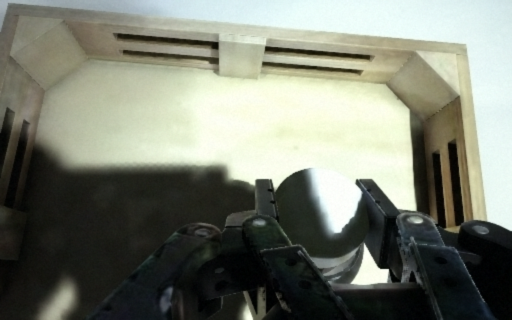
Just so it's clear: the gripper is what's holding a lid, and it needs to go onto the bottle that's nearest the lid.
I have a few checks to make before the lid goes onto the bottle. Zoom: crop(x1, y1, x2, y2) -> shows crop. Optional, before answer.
crop(210, 110, 420, 320)
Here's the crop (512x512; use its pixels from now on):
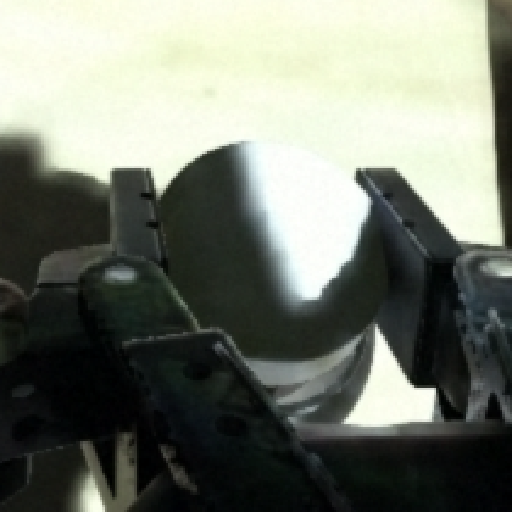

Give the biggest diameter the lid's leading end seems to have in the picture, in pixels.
236 px

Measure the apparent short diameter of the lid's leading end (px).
211 px

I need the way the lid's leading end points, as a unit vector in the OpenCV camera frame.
[-0.02, 0.52, 0.86]

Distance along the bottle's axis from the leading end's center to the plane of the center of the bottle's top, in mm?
Hard to tell when looking along the axis: probably 5 to 23 mm. A side view would help.

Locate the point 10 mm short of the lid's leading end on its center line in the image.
[269, 247]

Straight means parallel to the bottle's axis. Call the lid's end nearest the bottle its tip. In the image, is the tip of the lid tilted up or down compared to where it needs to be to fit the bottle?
down

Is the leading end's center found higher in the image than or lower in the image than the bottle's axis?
Higher

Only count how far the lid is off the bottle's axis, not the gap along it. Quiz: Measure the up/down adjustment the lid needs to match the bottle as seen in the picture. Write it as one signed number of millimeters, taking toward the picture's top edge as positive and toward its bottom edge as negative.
-7 mm

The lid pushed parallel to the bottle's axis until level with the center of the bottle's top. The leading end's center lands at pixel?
[248, 275]

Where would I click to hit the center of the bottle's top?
[275, 313]

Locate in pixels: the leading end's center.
[259, 270]

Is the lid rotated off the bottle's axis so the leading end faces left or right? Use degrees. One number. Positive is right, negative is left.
3

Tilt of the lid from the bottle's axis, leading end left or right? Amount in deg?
Right, 3°
